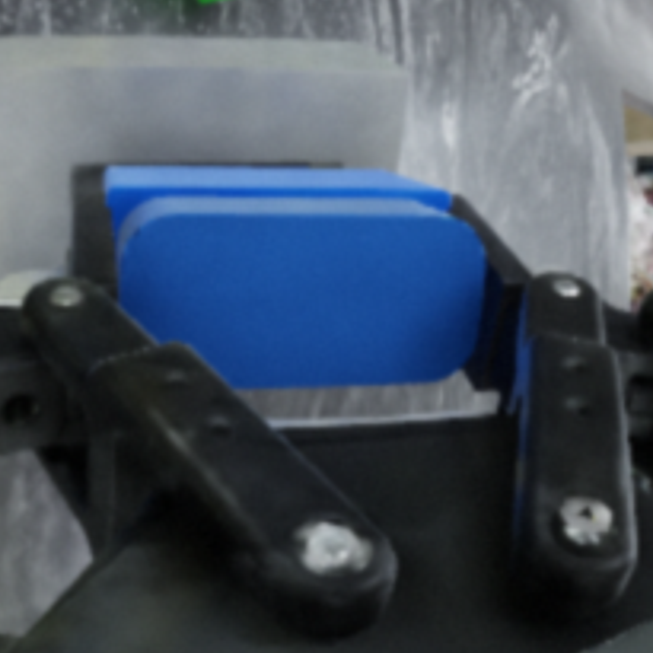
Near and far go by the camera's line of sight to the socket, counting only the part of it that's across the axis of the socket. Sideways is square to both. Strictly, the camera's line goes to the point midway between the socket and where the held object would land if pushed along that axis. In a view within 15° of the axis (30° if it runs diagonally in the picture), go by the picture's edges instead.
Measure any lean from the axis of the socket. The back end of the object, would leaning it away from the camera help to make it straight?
Yes
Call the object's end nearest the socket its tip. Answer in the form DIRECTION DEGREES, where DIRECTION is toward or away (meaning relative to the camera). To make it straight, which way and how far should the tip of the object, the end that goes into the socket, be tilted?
toward 15
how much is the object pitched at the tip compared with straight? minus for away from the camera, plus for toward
-15°
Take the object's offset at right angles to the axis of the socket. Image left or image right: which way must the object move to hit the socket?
Image left
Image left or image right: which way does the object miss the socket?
Image right
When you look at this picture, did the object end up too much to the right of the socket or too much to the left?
right
